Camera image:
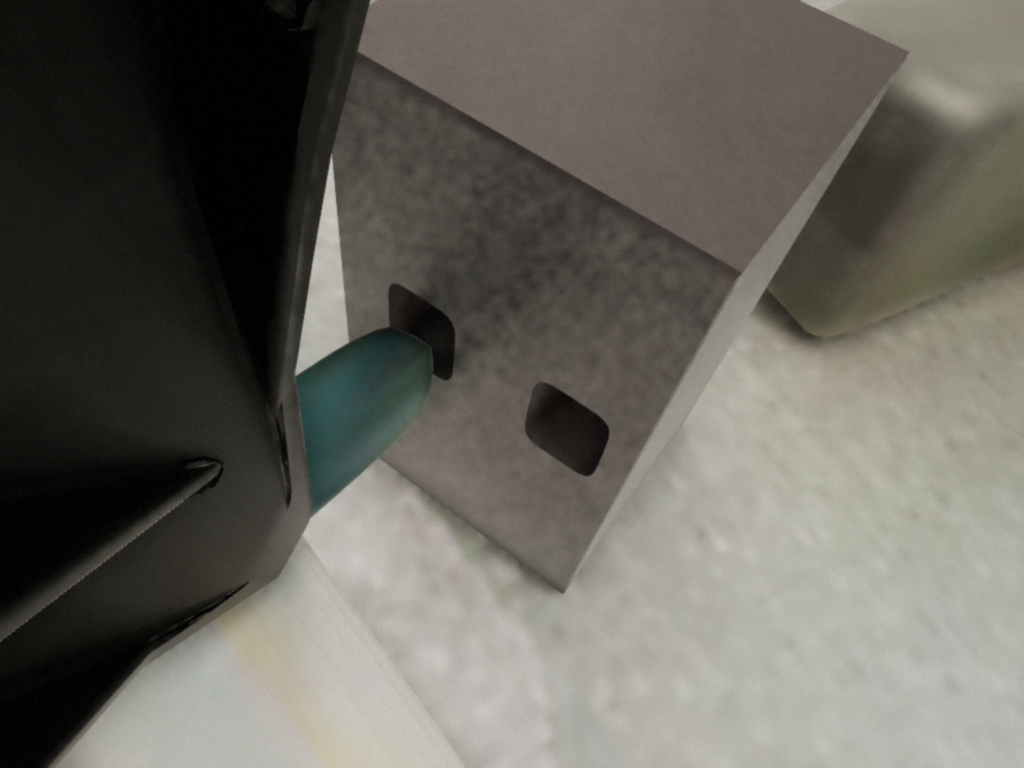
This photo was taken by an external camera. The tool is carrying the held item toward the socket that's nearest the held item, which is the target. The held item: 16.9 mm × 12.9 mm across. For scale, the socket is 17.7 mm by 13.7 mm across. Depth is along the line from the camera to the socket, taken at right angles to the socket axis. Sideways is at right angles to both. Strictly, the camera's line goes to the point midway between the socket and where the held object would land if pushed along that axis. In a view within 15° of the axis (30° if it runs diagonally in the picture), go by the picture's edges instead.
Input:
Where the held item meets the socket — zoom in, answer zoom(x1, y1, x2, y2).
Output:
zoom(190, 260, 510, 580)
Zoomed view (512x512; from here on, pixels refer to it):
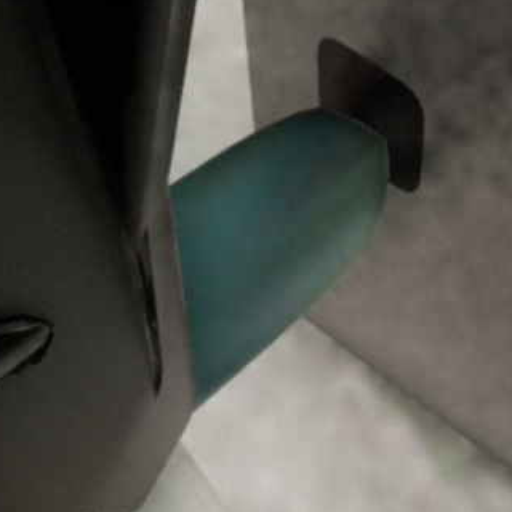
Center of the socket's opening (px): [369, 118]
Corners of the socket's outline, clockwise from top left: [316, 25], [428, 99], [417, 202], [318, 134]
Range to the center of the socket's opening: 12.4 cm
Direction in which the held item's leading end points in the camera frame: [0.56, -0.52, 0.64]
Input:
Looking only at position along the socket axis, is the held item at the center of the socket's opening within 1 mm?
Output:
Yes
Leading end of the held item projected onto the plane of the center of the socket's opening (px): [368, 152]
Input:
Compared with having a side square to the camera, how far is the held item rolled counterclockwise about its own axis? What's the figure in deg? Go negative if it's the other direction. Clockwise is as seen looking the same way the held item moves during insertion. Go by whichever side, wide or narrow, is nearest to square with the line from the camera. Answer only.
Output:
+34
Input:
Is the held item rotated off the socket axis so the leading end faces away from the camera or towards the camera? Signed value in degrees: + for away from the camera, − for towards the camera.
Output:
+9
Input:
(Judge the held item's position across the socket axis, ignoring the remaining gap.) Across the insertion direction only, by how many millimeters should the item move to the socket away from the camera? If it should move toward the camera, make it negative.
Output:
-5.4 mm
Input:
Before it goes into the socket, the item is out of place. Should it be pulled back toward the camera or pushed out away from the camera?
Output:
Pulled back
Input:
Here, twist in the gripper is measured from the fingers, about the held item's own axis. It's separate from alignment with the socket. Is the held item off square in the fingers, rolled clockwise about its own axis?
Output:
No
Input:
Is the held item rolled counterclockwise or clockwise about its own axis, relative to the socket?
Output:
Counterclockwise
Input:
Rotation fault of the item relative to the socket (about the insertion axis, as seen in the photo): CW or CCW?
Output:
CCW
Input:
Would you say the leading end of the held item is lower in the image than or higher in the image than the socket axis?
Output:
Lower
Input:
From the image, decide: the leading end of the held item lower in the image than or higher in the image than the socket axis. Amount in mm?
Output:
2.4 mm lower
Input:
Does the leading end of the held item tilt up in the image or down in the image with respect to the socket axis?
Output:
Down
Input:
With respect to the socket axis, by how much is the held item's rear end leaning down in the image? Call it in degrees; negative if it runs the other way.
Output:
-5
